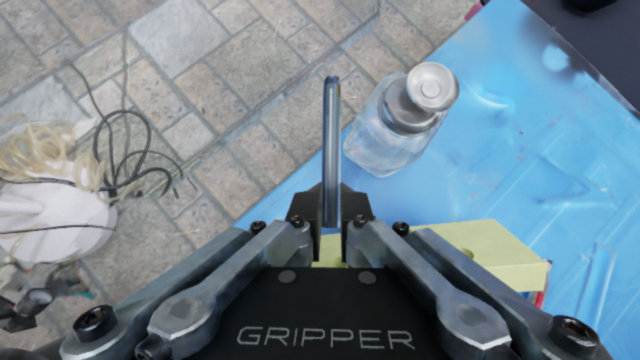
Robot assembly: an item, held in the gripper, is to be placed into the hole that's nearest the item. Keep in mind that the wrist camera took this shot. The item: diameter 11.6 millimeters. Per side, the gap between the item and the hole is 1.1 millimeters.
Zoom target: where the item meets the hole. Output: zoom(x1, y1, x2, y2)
zoom(250, 150, 400, 300)
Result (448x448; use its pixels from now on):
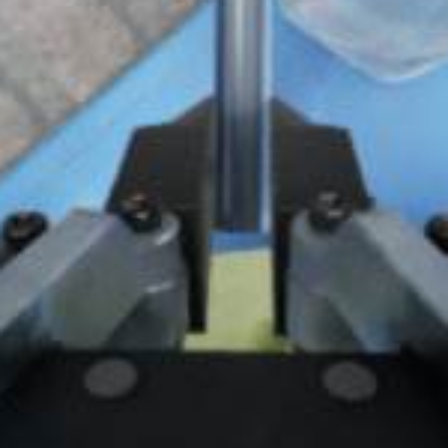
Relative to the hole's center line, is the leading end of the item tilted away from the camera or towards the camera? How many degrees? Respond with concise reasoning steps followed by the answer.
If it were straight, the item would be seen about 60° from end-on
It's seen about 82° from end-on
Its rear end leans 82 - 60 = 22° away from the camera, so its leading end points towards the camera
So: towards, 22°
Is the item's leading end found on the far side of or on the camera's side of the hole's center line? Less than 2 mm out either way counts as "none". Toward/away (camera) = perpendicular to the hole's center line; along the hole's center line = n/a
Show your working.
Leading end at (241, 228), hole at (258, 340)
Gap along the axis ≈ 27.2 mm
Pushed straight in, it lands at (260, 340)
Its miss has a component of 0.5 px towards the camera
Scale that way ≈ 3.07 px/mm
Offset = 0.5 / 3.07 = 0.2 mm
So: none
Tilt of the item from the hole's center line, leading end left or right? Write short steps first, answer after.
Leading end at (241, 228)
30 mm back along its center line: (242, 79)
If it were straight, that would be at (218, 89)
The difference has a component of 27.0 px right
At about 5.13 px/mm, that's 27.0 / 5.13 = 5.3 mm
Its rear end leans asin(5.3 / 30) = 10° that way, so its leading end points left
So: left
